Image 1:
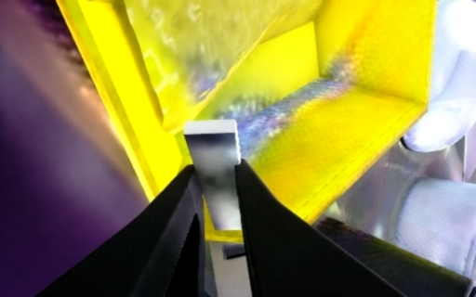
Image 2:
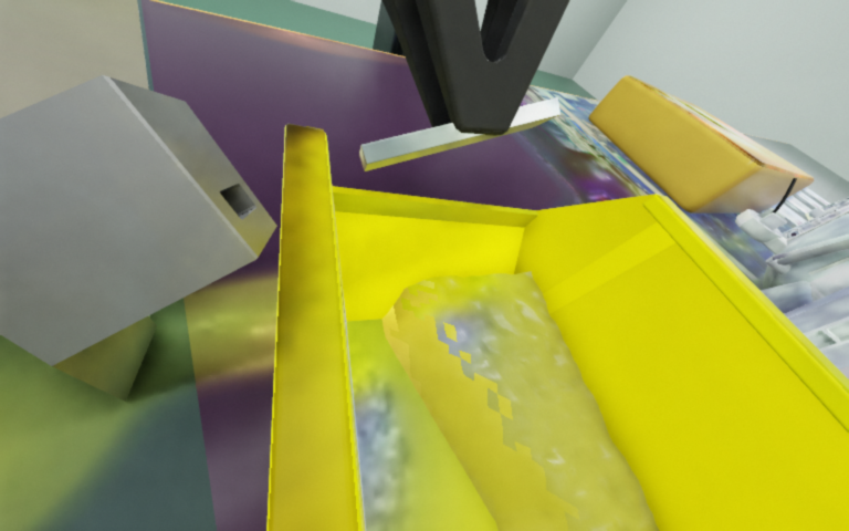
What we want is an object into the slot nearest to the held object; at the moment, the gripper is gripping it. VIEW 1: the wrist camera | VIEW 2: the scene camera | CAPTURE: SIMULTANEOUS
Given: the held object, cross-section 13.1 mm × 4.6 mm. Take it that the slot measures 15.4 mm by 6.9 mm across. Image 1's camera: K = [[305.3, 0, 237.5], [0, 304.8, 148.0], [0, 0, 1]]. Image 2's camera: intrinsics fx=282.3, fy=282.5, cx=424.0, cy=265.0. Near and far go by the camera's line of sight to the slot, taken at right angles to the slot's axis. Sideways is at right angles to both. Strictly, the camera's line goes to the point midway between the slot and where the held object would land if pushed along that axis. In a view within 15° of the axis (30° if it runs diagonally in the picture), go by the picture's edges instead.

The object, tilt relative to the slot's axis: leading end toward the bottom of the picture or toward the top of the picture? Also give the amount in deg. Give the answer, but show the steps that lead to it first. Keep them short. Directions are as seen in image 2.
Leading end at [362, 159]
50 mm back along its center line: [529, 117]
If it were straight, that would be at [524, 77]
The difference has a component of 38.7 px toward the bottom of the picture
At about 3.86 px/mm, that's 38.7 / 3.86 = 10.0 mm
Its back end leans asin(10.0 / 50) = 12° that way, so its leading end points toward the top of the picture
So: 12 degrees up

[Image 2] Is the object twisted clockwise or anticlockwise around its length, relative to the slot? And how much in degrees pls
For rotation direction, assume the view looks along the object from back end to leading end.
12 degrees clockwise

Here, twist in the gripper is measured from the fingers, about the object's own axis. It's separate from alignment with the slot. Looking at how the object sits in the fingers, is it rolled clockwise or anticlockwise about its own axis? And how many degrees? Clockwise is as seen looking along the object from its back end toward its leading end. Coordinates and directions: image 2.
6 degrees clockwise

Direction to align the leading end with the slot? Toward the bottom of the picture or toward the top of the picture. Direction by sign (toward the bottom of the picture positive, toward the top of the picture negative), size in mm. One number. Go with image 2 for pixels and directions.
-4.0

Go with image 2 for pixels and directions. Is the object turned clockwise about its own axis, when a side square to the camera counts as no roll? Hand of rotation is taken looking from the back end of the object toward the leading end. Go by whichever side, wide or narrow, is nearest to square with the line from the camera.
Yes
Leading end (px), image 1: [231, 224]
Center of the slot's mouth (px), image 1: [238, 249]
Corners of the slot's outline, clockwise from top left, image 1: [221, 245], [253, 238], [256, 253], [224, 260]
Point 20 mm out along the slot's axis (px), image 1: [237, 240]
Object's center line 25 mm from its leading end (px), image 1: [224, 190]
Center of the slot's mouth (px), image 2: [240, 200]
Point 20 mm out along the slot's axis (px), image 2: [316, 162]
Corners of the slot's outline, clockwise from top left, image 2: [218, 191], [238, 183], [256, 207], [241, 220]
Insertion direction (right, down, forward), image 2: [-0.87, 0.49, -0.10]
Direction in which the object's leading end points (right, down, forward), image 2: [-0.93, 0.32, -0.19]
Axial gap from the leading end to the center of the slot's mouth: 30.5 mm
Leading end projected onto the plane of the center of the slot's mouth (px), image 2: [252, 214]
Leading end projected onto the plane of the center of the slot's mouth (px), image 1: [235, 240]
